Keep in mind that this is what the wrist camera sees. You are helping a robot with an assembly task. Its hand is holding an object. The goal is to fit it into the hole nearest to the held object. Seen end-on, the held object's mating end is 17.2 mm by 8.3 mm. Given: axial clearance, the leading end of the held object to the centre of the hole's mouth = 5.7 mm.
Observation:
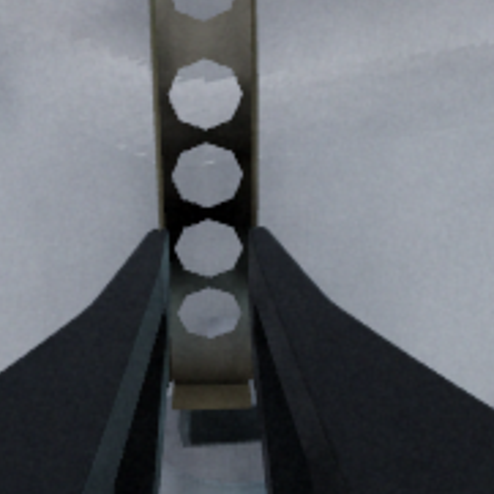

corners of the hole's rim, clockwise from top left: [186, 410], [282, 403], [291, 437], [186, 444]
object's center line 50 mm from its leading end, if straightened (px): [204, 170]
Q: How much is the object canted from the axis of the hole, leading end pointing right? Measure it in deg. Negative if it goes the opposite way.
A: -1
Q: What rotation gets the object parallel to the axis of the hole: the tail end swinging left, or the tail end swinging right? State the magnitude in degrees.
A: left, 1°
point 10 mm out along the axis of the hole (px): [236, 387]
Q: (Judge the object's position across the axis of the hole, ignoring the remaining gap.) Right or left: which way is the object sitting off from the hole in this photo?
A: left
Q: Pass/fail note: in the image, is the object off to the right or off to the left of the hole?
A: Off to the left
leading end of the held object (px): [211, 396]
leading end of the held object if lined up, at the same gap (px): [236, 403]
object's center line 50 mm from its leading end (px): [207, 183]
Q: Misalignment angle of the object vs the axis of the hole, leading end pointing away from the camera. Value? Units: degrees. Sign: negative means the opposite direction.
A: 7
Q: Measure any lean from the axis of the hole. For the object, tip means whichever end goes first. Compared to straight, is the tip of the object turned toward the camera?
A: No
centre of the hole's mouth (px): [236, 424]
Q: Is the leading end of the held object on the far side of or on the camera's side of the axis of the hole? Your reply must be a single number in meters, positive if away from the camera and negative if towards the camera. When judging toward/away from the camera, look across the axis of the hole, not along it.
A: 0.0029
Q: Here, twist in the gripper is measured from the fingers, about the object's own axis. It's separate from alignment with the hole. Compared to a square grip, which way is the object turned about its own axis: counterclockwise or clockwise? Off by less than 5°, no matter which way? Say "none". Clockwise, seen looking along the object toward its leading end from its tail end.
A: none
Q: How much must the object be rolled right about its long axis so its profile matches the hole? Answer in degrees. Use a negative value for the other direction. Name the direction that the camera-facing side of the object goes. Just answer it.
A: 2
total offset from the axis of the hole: 0.0058 m
